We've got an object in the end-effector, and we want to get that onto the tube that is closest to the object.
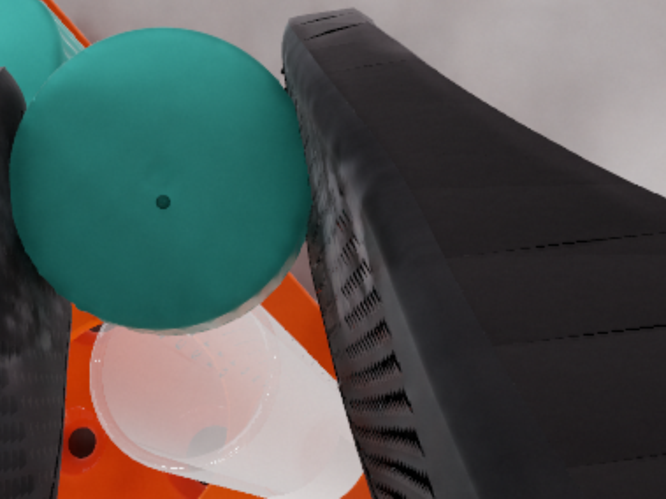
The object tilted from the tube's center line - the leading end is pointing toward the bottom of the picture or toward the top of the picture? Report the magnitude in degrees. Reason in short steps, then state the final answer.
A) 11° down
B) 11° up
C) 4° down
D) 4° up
Leading end at (172, 192)
10 mm back along its center line: (159, 173)
If it were straight, that would be at (132, 148)
The difference has a component of 25.6 px toward the bottom of the picture
At about 13.75 px/mm, that's 25.6 / 13.75 = 1.9 mm
Its rear end leans asin(1.9 / 10) = 11° that way, so its leading end points toward the top of the picture
Answer: B
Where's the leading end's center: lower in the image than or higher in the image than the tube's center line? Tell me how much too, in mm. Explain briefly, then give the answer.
Leading end at (172, 192), tube at (182, 367)
Gap along the axis ≈ 13.3 mm
Pushed straight on, it lands at (214, 239)
Its miss has a component of 126.5 px toward the top of the picture
Scale that way ≈ 11.6 px/mm
Offset = 126.5 / 11.6 = 10.9 mm
Answer: 10.9 mm higher
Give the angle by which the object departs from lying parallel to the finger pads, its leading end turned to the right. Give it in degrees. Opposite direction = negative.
-1
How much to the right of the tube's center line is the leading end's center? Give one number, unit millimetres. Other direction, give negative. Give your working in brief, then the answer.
Leading end at (172, 192), tube at (182, 367)
Gap along the axis ≈ 13.3 mm
Pushed straight on, it lands at (214, 239)
Its miss has a component of 31.7 px to the right
Scale that way ≈ 11.29 px/mm
Offset = 31.7 / 11.29 = 2.8 mm
Answer: +2.8
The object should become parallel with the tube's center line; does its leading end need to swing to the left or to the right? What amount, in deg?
11° right
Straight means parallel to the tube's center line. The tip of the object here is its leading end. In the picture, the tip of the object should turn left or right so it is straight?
right
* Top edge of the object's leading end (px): (171, 57)
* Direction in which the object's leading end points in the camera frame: [0.07, 0.23, 0.97]
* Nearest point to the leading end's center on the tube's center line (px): (134, 337)
